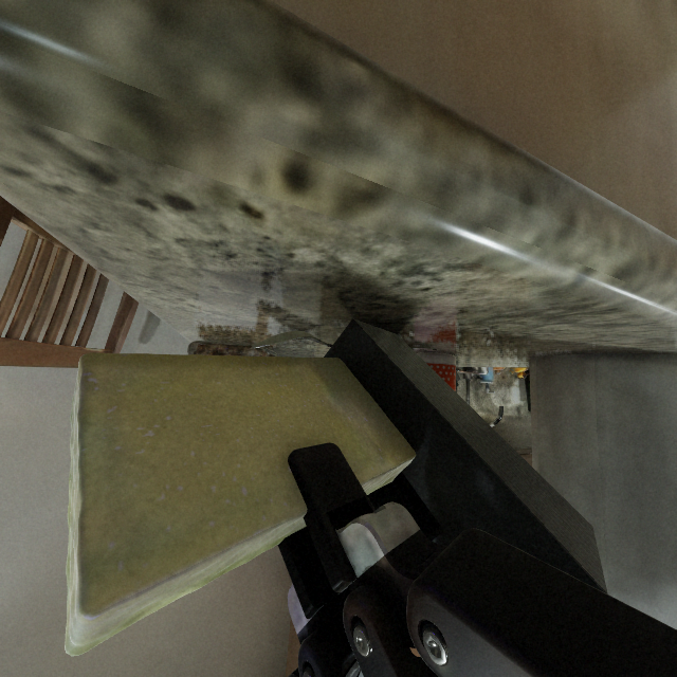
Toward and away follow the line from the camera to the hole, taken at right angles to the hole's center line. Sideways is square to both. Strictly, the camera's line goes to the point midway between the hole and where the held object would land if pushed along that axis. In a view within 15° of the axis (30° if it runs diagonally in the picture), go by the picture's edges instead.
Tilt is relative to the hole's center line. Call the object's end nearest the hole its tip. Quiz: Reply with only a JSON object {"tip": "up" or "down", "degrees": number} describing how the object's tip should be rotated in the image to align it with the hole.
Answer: {"tip": "down", "degrees": 3}
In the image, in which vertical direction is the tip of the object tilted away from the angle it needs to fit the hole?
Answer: Up
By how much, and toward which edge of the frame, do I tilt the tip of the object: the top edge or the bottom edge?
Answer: 3° toward the bottom edge
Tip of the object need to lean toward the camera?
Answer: No
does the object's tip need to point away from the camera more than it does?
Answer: yes
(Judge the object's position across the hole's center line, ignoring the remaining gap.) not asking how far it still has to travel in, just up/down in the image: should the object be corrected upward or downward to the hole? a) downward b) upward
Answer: a
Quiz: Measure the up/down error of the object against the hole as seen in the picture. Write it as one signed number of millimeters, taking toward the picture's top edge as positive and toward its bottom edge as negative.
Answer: +30 mm
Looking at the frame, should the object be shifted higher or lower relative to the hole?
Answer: Lower
